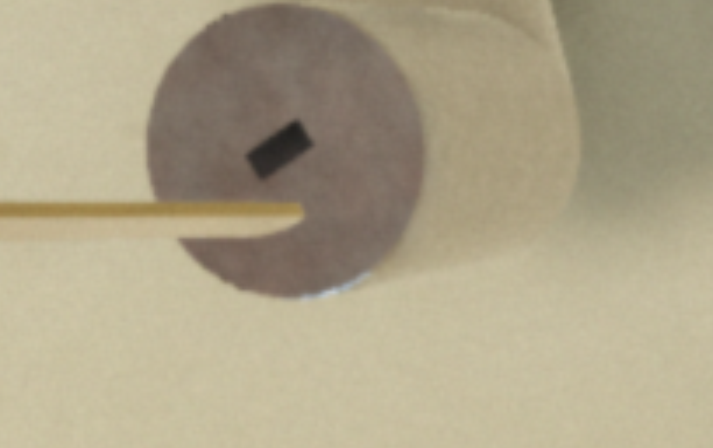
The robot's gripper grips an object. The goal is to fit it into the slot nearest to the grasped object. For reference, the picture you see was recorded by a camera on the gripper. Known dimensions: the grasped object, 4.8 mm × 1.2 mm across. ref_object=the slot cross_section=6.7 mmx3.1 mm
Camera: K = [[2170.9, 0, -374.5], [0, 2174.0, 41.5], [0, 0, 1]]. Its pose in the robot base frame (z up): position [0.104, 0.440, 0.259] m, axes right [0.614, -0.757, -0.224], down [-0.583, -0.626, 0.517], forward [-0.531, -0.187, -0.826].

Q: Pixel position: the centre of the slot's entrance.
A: (279, 150)

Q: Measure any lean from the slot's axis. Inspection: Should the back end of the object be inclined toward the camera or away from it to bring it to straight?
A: The back end should be inclined 2.0° toward the camera.

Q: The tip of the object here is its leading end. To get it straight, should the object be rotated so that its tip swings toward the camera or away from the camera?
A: Away from the camera

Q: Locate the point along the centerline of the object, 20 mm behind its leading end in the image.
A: (171, 220)

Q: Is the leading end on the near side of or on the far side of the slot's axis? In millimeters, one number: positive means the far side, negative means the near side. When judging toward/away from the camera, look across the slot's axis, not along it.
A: -10.5

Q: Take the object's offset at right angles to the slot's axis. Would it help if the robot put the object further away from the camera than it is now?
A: Yes

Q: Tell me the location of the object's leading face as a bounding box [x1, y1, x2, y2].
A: [263, 202, 313, 236]

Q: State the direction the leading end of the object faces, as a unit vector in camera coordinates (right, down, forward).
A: [0.69, 0.06, 0.72]

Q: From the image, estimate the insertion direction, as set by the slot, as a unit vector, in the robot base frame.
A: [0.00, -0.64, -0.77]

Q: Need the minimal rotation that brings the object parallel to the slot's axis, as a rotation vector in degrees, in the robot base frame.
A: [4, 0, 0]

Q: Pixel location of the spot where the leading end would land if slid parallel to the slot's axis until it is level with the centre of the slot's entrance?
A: (392, 206)

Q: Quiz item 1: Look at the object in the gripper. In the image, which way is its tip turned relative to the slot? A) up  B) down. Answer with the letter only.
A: B

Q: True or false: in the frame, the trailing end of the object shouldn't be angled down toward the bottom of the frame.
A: False

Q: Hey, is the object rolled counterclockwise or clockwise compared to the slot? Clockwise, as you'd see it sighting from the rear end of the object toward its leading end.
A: Clockwise

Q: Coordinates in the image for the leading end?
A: (288, 219)

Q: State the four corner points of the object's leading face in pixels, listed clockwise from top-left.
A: (263, 223), (307, 202), (313, 215), (268, 236)

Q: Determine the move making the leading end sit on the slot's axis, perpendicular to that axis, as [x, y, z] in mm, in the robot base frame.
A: [-6.3, 8.1, -6.8]

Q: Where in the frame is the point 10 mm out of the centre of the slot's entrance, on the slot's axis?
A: (233, 153)
